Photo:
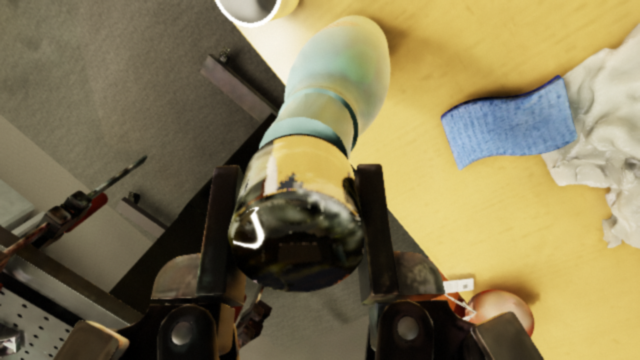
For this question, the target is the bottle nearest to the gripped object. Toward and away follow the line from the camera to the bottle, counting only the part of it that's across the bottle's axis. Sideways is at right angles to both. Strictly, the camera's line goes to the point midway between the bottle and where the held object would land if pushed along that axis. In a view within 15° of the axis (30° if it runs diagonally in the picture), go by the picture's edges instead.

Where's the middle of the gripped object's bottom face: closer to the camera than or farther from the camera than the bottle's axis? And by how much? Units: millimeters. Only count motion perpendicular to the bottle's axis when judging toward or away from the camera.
Farther, 5 mm
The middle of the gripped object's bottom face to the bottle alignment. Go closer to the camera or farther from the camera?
Closer
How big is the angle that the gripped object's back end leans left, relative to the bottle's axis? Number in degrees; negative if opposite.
-12.8
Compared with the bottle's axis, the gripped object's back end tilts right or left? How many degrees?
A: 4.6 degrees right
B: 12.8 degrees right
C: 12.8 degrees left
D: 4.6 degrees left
B
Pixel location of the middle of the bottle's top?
[302, 161]
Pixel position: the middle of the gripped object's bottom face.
[300, 180]
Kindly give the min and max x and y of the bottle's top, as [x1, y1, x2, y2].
[258, 117, 348, 199]
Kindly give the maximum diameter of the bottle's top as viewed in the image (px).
92 px
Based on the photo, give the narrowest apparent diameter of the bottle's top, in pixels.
80 px
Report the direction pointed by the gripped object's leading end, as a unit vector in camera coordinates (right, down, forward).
[-0.05, -0.56, 0.83]
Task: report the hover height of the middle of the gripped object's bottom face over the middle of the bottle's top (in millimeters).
4 mm
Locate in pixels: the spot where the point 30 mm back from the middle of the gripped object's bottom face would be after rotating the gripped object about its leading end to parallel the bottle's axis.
[276, 234]
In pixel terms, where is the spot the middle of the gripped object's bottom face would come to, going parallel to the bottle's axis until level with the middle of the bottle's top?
[302, 175]
